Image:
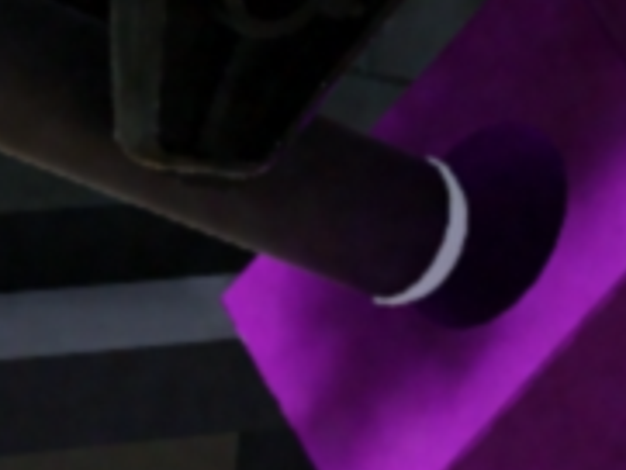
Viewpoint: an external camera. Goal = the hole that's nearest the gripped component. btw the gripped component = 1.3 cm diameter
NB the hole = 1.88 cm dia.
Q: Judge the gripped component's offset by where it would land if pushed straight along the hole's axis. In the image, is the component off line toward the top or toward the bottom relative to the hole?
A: Toward the bottom
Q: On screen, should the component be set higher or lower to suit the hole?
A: higher
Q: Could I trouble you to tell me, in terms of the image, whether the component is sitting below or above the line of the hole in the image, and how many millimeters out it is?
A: Below, 3 mm
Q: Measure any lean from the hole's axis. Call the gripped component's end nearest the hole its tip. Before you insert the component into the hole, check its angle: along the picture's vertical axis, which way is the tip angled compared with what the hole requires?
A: Up
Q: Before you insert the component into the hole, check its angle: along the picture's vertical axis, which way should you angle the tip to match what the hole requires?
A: Down
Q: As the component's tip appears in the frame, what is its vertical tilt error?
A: Tip tilted up
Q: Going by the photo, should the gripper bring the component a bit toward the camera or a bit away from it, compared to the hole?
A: A bit toward the camera, 4 mm.
